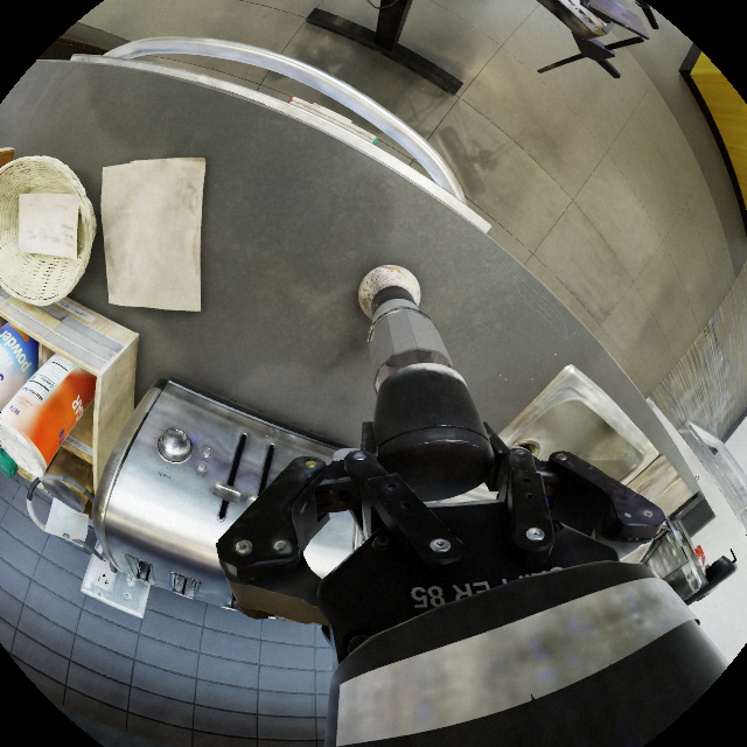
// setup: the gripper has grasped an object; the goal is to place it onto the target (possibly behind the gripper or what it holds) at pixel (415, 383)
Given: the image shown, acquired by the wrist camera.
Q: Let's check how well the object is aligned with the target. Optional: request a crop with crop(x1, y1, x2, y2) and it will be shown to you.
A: crop(310, 280, 540, 510)
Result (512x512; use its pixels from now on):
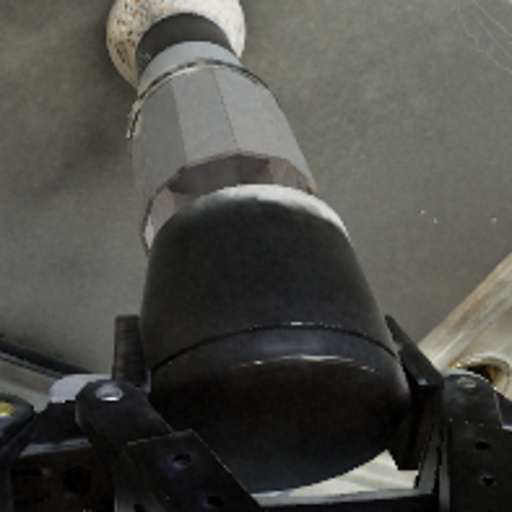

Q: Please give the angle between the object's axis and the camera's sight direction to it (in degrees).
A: 48°

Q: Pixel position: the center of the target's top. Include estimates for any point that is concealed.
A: [233, 229]

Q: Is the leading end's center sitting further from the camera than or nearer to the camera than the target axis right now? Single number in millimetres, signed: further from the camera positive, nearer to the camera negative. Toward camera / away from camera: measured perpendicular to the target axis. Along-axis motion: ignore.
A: -0.1

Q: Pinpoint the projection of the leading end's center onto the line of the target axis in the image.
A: [241, 259]

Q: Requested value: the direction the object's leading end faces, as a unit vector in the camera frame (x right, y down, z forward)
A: [0.01, -0.69, 0.72]

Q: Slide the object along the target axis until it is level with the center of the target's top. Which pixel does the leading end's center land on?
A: [240, 227]

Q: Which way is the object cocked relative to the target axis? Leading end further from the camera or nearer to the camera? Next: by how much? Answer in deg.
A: Nearer, 6°

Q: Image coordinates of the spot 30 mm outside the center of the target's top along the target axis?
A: [253, 308]

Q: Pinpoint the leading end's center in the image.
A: [248, 256]

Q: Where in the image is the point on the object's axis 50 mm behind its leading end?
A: [269, 435]

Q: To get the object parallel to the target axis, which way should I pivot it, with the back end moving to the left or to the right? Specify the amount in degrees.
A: Right, 6°
